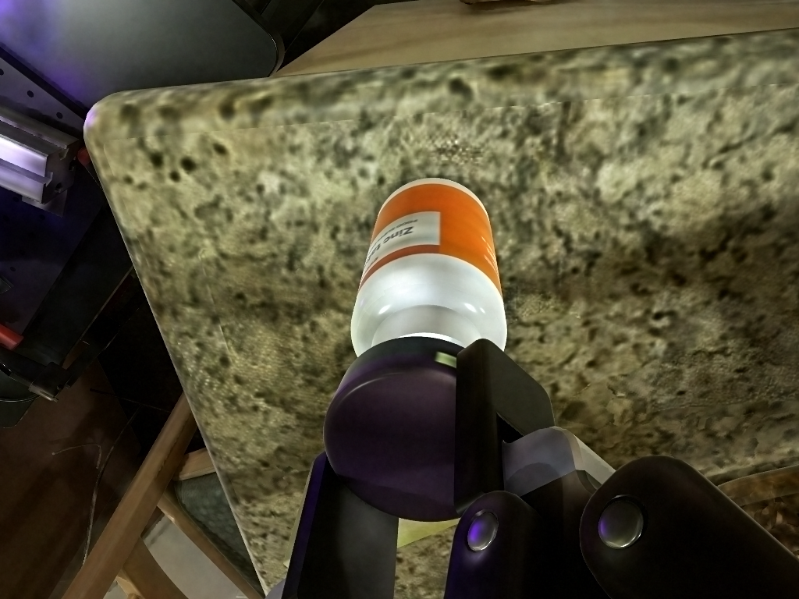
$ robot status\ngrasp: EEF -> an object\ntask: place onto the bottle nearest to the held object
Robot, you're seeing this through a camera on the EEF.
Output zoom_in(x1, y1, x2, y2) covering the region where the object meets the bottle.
zoom_in(220, 150, 590, 520)
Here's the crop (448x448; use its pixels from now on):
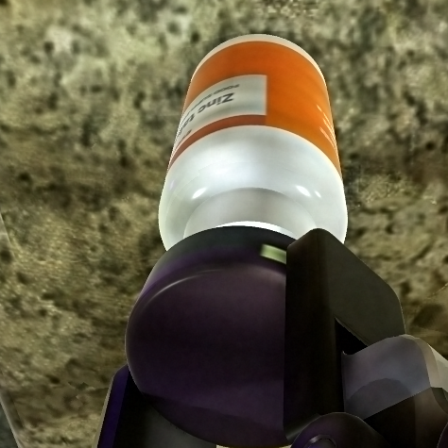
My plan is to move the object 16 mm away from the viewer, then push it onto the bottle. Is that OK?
Not yet. Swing the object's rear end 7° to the right and 7° away from the viewer, pivoting on its leading end. Then make that move, and guide it straight on.
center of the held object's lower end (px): (247, 317)
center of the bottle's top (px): (249, 279)
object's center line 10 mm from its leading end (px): (238, 352)
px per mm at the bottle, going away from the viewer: 3.2
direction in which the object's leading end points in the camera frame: [0.18, -0.42, 0.89]
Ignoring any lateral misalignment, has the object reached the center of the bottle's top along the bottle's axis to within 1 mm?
no
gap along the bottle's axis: 30 mm
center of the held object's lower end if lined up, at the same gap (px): (245, 377)
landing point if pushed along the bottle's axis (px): (251, 223)
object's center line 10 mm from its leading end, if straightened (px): (245, 358)
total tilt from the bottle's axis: 10°
